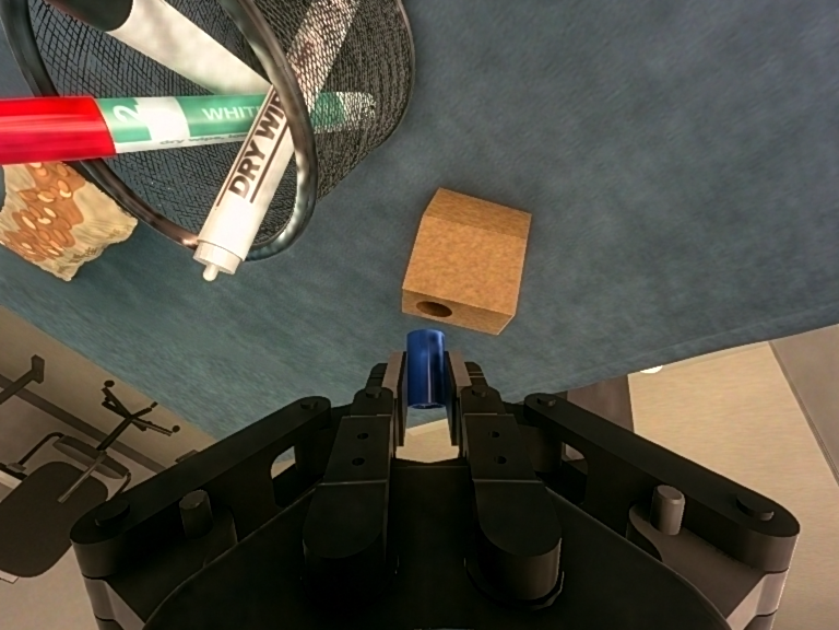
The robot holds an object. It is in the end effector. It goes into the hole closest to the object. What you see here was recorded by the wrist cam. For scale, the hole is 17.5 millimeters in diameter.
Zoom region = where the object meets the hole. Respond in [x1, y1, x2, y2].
[310, 240, 530, 460]
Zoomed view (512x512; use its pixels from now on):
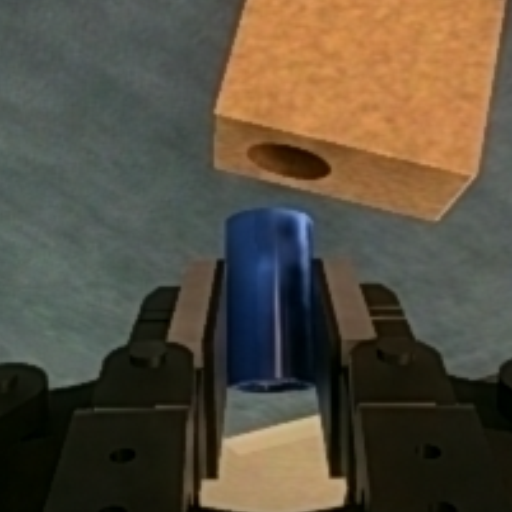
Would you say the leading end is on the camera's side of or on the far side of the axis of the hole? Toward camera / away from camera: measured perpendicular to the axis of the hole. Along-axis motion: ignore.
camera's side
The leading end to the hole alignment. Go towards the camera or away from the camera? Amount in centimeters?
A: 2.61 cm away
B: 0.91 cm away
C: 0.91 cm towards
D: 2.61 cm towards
B
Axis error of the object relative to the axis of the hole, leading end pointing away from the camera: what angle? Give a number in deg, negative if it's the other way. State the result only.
2
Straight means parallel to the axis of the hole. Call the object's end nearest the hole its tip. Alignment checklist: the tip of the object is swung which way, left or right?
left
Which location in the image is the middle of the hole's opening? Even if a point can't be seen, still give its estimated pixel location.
(288, 162)
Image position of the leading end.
(267, 221)
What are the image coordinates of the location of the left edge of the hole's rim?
(246, 151)
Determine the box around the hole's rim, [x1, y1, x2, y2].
[246, 142, 331, 179]
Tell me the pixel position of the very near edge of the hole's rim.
(292, 145)
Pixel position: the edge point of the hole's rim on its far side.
(284, 176)
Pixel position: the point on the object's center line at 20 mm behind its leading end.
(270, 329)
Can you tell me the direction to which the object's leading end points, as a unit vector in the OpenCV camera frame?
[-0.02, -0.93, 0.36]
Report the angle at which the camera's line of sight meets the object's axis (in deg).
72
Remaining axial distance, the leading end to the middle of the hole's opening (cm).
1.62 cm
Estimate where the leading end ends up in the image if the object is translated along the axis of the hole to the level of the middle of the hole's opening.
(287, 143)
